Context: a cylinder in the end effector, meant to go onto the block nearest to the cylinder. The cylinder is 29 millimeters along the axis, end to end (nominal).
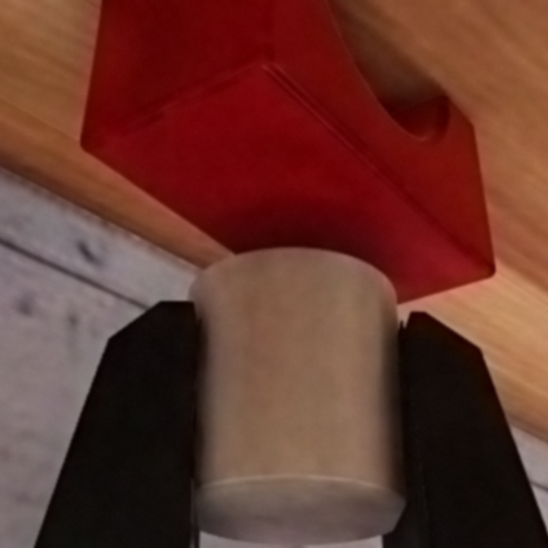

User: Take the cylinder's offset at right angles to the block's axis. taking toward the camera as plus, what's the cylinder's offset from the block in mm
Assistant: -6.6 mm
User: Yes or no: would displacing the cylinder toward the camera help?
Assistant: Yes
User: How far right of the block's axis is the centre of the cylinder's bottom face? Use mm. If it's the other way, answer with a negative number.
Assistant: -2.3
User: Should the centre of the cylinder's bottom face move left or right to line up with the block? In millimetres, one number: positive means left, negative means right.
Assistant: -2.3
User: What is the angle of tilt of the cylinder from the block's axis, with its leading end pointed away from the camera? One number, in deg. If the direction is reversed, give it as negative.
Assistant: 0
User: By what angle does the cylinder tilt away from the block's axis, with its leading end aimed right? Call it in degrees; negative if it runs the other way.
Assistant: 0
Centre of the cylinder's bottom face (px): (291, 298)
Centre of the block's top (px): (306, 221)
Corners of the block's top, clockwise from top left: (72, 150), (266, 57), (501, 279), (333, 328)
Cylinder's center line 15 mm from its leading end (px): (291, 402)
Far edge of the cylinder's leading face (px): (292, 342)
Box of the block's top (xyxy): [72, 57, 501, 328]
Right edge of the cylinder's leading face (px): (395, 297)
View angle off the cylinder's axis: 62°
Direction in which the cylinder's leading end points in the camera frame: [0.02, -0.81, 0.58]
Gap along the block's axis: 8.4 mm
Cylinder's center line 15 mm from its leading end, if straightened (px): (291, 402)
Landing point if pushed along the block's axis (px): (290, 245)
